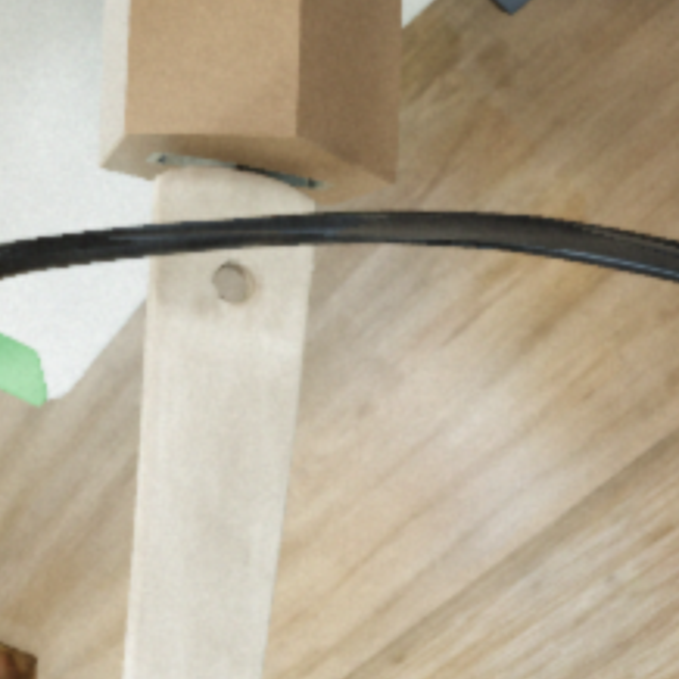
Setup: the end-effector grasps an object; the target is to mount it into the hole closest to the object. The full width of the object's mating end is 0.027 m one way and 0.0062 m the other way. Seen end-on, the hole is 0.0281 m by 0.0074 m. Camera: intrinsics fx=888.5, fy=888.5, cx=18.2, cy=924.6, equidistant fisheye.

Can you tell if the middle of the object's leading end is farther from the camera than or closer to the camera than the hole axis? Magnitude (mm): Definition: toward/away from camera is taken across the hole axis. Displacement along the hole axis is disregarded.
Unclear from this view: somewhere between 12.0 mm closer and 2.0 mm closer. A closer look or another angle would help.

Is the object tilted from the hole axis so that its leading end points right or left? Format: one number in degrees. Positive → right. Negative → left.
-1

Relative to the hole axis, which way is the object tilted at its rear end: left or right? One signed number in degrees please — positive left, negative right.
-1

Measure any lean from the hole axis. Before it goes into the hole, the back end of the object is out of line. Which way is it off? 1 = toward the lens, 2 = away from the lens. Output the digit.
1

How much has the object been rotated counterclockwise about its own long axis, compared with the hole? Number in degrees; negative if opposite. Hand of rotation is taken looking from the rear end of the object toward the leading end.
0

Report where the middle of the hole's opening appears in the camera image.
(241, 170)

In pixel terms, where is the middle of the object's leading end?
(238, 173)

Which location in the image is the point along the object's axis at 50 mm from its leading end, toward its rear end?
(221, 452)

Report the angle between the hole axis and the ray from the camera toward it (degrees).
75 degrees

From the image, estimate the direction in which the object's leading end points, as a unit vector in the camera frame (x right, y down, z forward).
[0.05, -0.87, -0.48]

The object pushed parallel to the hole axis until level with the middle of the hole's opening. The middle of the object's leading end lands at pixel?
(239, 162)

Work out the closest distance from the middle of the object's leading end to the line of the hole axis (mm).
5.7 mm
